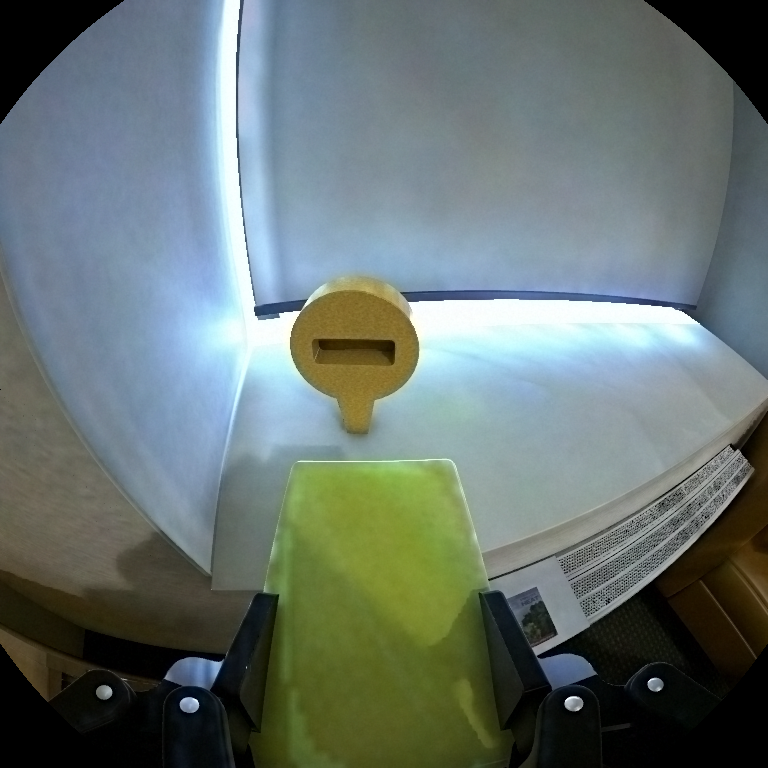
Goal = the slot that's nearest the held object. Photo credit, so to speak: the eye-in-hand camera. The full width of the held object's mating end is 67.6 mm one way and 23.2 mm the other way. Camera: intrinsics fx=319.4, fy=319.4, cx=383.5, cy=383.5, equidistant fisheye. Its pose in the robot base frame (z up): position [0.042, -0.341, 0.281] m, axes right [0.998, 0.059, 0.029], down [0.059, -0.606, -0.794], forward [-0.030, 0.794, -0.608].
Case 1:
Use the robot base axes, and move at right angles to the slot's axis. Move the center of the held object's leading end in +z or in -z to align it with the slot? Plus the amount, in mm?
28.6 mm -z

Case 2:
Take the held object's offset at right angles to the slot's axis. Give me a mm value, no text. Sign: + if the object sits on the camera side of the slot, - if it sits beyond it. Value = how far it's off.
31.5

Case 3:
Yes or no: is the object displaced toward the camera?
Yes

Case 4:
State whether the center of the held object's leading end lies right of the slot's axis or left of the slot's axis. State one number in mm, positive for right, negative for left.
21.0

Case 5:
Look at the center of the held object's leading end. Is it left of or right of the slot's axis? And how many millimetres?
21.0 mm right

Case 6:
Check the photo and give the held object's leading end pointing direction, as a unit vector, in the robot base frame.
[-0.10, 0.98, -0.14]

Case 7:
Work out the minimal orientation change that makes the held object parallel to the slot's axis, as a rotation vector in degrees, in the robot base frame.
[8, 0, -4]

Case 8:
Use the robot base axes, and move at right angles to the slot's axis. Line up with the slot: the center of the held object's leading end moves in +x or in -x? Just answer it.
-x

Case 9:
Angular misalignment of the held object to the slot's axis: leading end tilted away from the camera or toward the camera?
Away

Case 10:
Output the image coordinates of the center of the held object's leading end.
(373, 476)

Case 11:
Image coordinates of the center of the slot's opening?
(353, 352)

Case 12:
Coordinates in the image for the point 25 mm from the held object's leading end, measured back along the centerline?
(374, 523)

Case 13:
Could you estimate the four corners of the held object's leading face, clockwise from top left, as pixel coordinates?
(294, 458), (452, 455), (445, 489), (302, 491)

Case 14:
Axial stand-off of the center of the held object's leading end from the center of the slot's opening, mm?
143.8 mm

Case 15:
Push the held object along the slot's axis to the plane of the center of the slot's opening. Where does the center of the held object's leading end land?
(384, 322)
